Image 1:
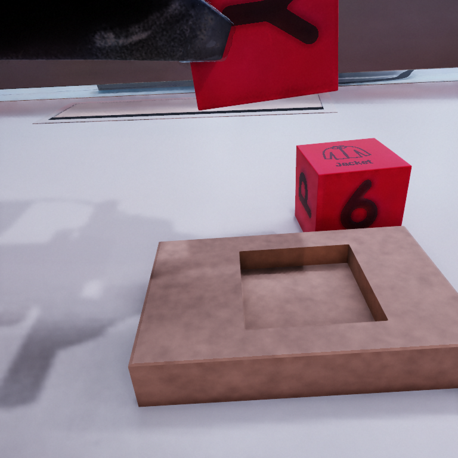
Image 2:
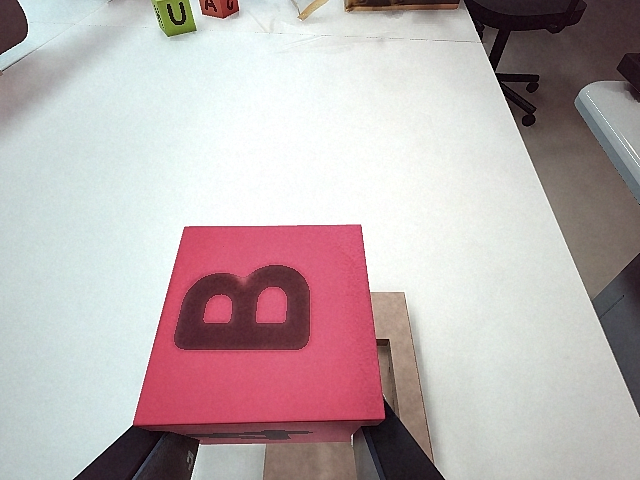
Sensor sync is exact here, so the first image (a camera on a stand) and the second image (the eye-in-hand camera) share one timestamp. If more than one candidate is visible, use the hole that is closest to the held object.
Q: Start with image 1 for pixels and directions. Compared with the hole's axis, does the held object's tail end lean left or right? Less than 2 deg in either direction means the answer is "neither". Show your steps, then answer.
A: Lower end at (260, 86)
20 mm back along its center line: (255, 33)
If it were straight, that would be at (258, 32)
The difference has a component of 3.2 px left
At about 2.6 px/mm, that's 3.2 / 2.6 = 1.2 mm
Its tail end leans asin(1.2 / 20) = 3° that way, so its lower end points right
So: left

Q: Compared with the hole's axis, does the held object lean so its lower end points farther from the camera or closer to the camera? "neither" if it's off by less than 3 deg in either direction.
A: neither

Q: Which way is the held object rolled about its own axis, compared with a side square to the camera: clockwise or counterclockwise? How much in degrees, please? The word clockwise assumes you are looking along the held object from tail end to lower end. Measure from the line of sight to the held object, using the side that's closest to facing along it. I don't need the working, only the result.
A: 5 deg counterclockwise

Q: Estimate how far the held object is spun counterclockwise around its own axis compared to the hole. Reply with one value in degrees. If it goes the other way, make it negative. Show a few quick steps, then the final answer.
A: Across its lower end, its midline runs from (199, 95) to (321, 77)
Matched to the hole, that would run from (199, 94) to (321, 78)
So it's rolled about 1° counterclockwise
So: 1

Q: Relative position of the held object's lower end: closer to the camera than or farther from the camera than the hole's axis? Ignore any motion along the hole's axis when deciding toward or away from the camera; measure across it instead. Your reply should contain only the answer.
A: farther

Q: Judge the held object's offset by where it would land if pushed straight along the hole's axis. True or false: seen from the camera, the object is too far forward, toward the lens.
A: False

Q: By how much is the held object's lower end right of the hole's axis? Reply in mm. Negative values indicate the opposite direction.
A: -18.3

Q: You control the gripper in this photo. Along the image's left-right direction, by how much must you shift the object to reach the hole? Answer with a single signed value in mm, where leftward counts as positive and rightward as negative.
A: -18.3 mm

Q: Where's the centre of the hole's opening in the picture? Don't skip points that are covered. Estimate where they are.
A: (303, 281)

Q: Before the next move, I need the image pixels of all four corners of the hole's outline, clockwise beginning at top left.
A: (238, 251), (349, 244), (388, 320), (244, 329)

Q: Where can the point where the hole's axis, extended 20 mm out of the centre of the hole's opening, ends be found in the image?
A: (304, 243)

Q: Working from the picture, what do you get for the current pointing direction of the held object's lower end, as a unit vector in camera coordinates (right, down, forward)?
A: [0.13, 0.85, 0.51]

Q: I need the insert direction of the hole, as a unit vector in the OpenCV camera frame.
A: [0.07, 0.87, 0.49]

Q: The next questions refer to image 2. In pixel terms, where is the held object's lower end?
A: (283, 363)

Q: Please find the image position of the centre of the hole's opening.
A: (346, 385)

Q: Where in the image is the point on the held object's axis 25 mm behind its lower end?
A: (277, 340)

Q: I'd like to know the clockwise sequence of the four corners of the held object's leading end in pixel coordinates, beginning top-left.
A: (223, 300), (348, 298), (359, 441), (200, 445)

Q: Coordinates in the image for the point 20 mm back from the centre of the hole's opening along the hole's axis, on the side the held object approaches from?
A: (348, 373)

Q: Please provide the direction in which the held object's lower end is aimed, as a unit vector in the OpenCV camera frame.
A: [-0.01, 0.58, 0.82]

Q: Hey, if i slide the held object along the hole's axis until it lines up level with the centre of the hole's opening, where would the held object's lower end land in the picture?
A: (296, 413)

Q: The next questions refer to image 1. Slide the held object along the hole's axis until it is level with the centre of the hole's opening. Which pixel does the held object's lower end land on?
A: (264, 249)
